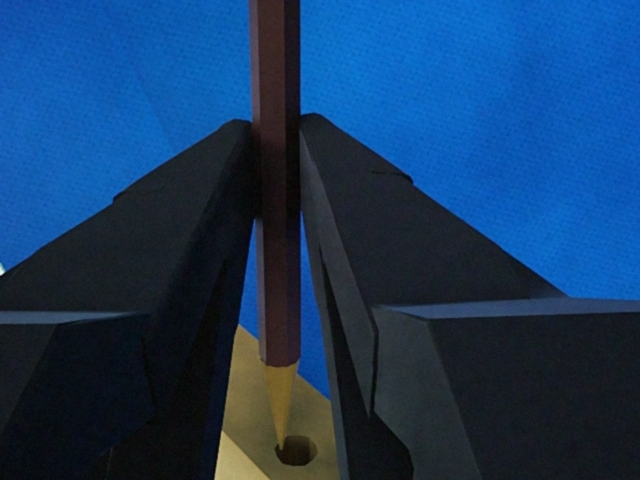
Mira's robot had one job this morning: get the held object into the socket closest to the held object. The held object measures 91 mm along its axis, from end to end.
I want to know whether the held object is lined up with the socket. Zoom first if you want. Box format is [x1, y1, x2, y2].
[180, 290, 370, 480]
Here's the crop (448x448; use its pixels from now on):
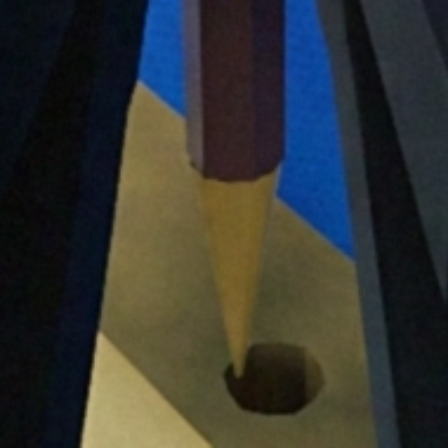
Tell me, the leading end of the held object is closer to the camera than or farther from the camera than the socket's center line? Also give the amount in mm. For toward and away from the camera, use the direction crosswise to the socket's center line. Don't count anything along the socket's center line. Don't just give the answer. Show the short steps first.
Leading end at (238, 374), socket at (274, 378)
Gap along the axis ≈ 2.9 mm
Pushed straight in, it lands at (239, 400)
Its miss has a component of 21.8 px closer to the camera
Scale that way ≈ 9.62 px/mm
Offset = 21.8 / 9.62 = 2.3 mm
So: Closer, 2.3 mm
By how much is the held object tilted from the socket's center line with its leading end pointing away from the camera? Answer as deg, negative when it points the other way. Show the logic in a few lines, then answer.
Leading end at (238, 374)
30 mm back along its center line: (233, 35)
If it were straight, that would be at (231, 56)
The difference has a component of 22.3 px farther from the camera
At about 8.53 px/mm, that's 22.3 / 8.53 = 2.6 mm
Its back end leans asin(2.6 / 30) = 5° that way, so its leading end points closer to the camera
So: -5
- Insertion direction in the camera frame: [-0.01, 0.86, 0.51]
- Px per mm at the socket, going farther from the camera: 9.5
